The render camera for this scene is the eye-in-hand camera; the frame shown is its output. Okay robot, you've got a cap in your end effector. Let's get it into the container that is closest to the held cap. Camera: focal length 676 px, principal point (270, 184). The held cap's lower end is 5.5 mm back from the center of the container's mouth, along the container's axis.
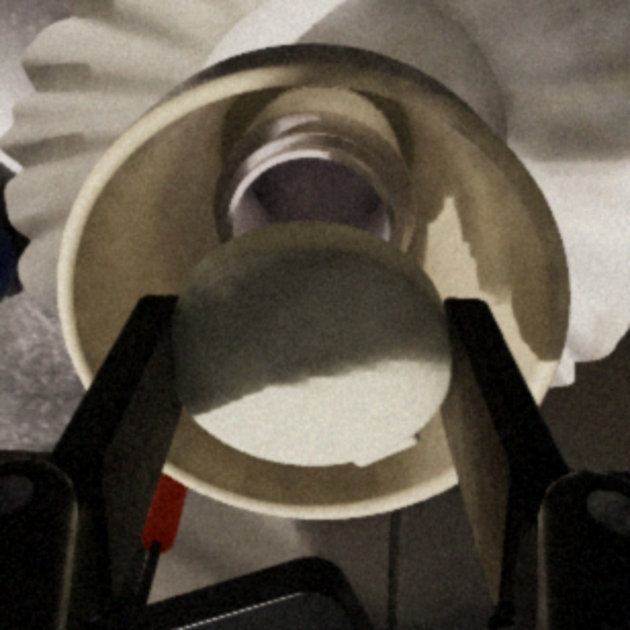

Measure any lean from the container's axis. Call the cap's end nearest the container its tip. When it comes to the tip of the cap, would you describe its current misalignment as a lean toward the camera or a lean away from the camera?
Toward

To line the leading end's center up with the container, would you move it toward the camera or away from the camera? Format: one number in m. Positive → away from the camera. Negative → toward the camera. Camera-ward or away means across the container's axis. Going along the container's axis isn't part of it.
0.0003

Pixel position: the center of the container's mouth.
(305, 319)

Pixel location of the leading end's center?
(308, 335)

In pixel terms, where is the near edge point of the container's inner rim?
(312, 82)

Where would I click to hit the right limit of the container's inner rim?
(549, 329)

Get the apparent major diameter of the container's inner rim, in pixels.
479 px

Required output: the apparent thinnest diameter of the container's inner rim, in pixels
418 px

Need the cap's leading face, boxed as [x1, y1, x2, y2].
[174, 219, 445, 431]

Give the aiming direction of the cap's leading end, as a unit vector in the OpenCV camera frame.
[0.06, -0.48, 0.88]

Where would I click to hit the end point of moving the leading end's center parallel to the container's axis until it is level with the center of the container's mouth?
(309, 318)

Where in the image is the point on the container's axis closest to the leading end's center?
(304, 336)

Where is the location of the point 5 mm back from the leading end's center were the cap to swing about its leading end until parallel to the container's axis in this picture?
(308, 353)

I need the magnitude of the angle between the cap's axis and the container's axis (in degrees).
10°
